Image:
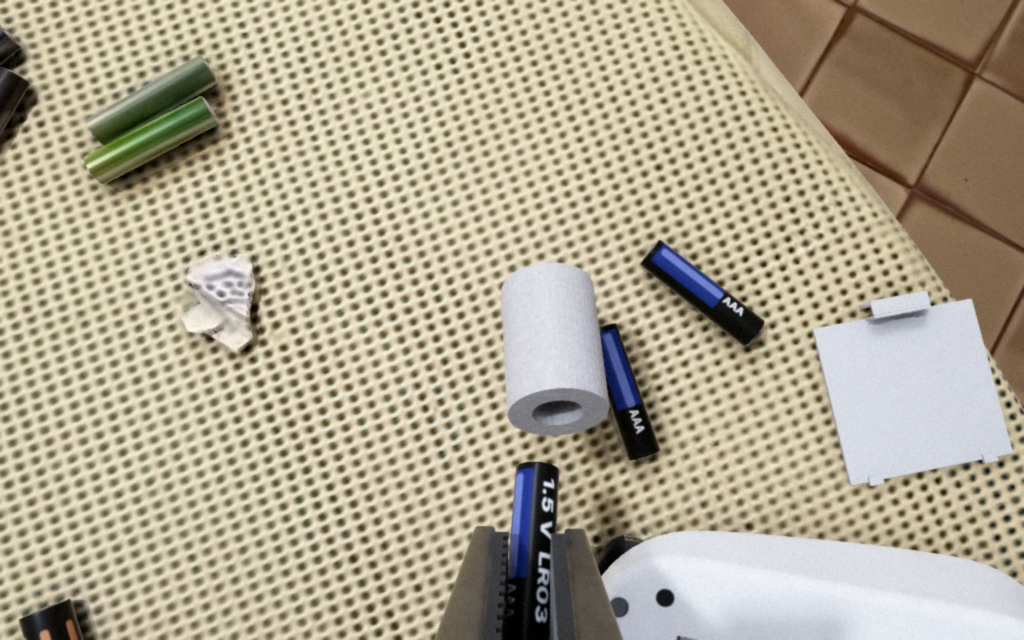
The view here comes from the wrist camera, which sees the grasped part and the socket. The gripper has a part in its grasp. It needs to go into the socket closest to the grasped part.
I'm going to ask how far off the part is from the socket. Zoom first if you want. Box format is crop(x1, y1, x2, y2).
crop(330, 320, 650, 640)
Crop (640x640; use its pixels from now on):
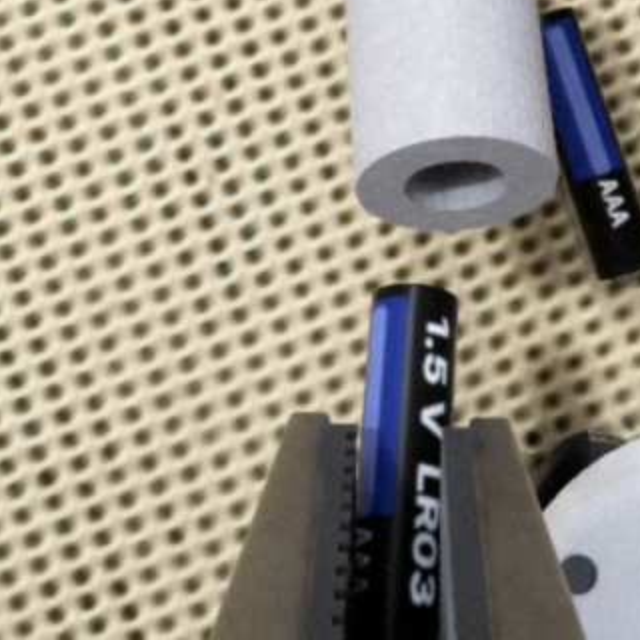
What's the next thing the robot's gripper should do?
Swing the part's back end 8 deg right and 4 deg toward the camera, pivoting on its leading end. Move the part 5.9 mm right and 7.2 mm toward the camera. Then push it straight in.
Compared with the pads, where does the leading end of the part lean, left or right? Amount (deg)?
3 deg right
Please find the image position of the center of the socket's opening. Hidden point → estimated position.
[456, 186]
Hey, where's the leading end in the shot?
[415, 294]
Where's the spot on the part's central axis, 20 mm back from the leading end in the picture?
[404, 461]
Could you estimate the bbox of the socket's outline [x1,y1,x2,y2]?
[404, 160, 509, 210]
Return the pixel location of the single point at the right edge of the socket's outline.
[509, 182]
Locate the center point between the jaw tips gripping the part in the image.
[398, 517]
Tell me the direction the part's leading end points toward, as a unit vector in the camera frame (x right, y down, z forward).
[0.08, -0.86, 0.50]
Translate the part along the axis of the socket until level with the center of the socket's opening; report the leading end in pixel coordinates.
[410, 216]
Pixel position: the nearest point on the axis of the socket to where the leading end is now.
[463, 265]
